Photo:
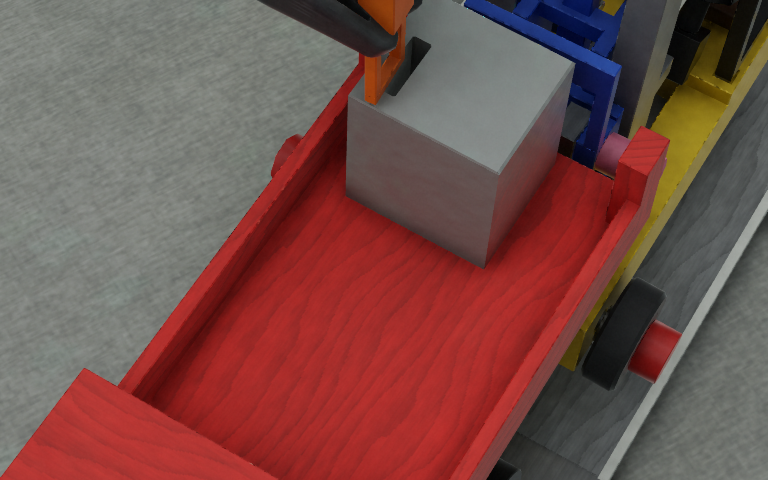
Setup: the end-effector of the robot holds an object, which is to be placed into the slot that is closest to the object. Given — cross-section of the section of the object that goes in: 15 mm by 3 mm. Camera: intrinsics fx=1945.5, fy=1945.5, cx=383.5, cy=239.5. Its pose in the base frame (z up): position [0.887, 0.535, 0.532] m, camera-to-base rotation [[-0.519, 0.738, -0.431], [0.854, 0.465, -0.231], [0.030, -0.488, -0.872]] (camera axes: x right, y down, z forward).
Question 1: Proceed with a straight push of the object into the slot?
No. Twist the object 4 degrees clockwise, as seen from its top. Move the object 4 mm right and 5 mm away from the camera. Then slide it straight in.
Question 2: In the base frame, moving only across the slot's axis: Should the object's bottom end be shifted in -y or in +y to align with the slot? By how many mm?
2 mm +y
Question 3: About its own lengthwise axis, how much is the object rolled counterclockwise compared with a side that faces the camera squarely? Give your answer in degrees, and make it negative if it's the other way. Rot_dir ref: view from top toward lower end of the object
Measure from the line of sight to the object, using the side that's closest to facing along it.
-26
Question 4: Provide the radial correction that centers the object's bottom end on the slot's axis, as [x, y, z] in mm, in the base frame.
[-6.2, 1.5, 0.0]
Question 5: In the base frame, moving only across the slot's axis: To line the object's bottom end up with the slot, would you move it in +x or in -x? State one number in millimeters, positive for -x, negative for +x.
6
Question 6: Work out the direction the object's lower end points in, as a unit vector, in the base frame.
[0.01, 0.03, -1.00]
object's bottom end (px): (384, 79)
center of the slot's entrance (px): (404, 66)
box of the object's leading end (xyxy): [364, 53, 405, 106]
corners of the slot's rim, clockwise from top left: (413, 35), (432, 45), (394, 97), (375, 87)
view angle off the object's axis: 35 degrees
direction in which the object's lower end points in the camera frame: [-0.01, 0.51, 0.86]
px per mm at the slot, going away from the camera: 3.6
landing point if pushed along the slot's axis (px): (384, 81)
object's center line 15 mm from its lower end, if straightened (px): (386, 42)
